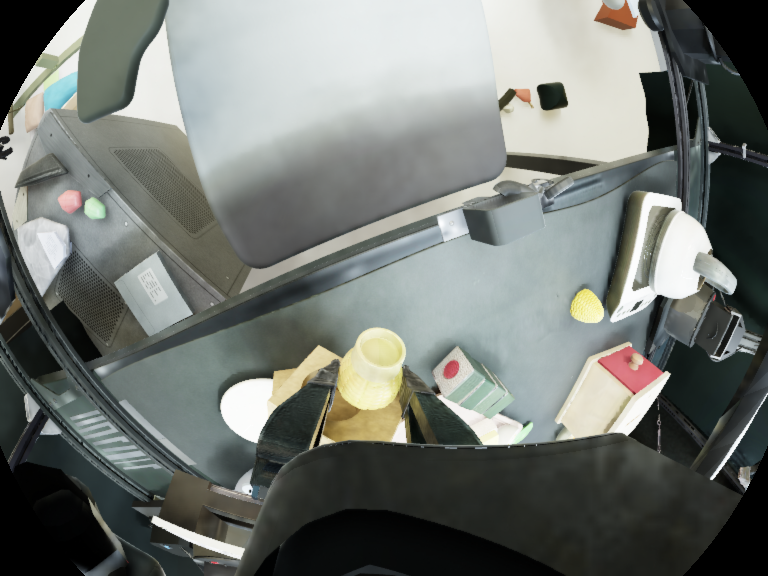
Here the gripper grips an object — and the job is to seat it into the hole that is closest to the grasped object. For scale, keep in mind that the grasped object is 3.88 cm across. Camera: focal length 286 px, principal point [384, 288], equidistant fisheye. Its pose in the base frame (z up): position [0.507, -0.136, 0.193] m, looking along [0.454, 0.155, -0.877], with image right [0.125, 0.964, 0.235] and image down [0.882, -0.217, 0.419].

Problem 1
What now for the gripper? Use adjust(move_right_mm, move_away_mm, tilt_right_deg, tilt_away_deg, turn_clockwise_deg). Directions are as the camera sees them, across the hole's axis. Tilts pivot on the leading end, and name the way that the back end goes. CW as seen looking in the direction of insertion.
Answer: adjust(-17.7, -8.5, 1, 9, 0)

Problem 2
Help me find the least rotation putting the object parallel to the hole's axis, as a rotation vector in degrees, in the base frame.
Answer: [-4, -7, -4]

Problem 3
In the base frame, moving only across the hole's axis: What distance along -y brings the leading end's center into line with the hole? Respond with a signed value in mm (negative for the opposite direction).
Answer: 18.3

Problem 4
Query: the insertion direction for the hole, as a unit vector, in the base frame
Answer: [0.91, -0.36, -0.20]

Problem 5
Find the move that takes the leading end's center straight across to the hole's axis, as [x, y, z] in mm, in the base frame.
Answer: [-6.9, -18.3, 1.3]
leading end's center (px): [367, 382]
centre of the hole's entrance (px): [332, 393]
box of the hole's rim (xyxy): [300, 368, 364, 421]
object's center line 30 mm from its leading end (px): [377, 356]
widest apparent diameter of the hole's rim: 65 px
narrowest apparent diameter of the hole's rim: 52 px
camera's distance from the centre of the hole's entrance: 18.1 cm
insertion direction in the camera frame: [-0.28, 0.80, 0.54]
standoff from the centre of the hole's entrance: 11.0 mm
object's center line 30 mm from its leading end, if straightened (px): [380, 350]
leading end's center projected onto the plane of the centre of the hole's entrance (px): [363, 392]
